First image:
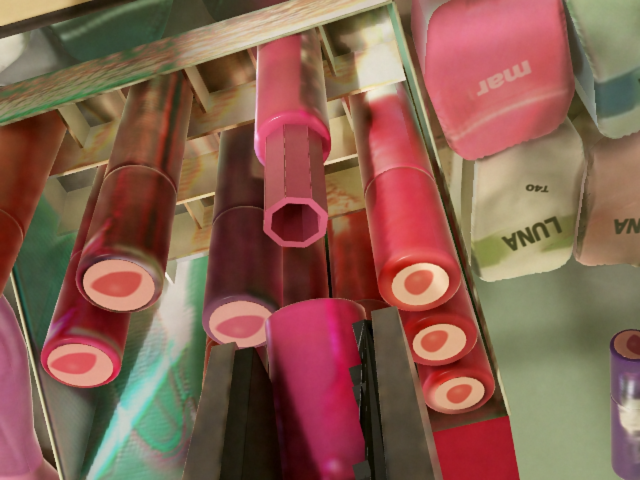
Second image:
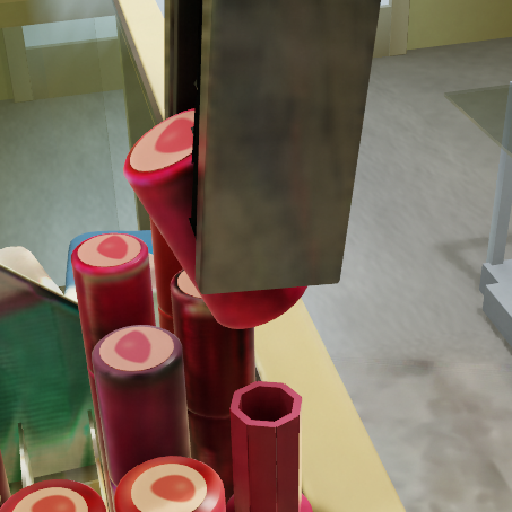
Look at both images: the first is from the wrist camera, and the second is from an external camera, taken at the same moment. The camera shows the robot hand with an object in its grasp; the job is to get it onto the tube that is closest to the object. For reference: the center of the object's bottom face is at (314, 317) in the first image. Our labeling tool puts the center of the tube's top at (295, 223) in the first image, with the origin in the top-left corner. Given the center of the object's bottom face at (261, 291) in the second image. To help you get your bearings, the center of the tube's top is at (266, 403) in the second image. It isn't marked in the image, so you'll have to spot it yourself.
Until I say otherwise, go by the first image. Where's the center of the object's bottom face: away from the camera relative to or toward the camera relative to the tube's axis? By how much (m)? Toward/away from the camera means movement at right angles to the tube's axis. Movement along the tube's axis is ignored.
Away, 0.0003 m

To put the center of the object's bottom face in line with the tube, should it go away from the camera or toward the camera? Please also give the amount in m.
Toward, 0.0003 m

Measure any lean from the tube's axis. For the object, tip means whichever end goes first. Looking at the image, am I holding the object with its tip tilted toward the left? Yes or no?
Yes

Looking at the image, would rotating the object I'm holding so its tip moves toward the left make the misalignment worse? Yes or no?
Yes

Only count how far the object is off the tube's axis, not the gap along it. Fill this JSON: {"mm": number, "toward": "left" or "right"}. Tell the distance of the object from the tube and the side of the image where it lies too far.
{"mm": 2.6, "toward": "right"}

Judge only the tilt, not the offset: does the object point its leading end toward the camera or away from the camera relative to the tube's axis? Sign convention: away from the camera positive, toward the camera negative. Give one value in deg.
-23

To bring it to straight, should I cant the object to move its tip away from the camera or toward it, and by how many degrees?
Tip away from the camera, 23°
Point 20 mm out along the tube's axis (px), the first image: (298, 295)
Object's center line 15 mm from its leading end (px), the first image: (327, 405)
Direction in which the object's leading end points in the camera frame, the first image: [-0.14, -0.88, 0.45]
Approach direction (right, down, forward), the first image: [-0.05, -0.64, 0.77]
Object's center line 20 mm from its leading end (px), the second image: (205, 195)
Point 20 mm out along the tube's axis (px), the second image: (263, 308)
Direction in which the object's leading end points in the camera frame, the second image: [0.45, 0.70, 0.55]
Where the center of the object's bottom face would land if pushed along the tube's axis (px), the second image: (264, 412)
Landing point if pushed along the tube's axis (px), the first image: (309, 223)
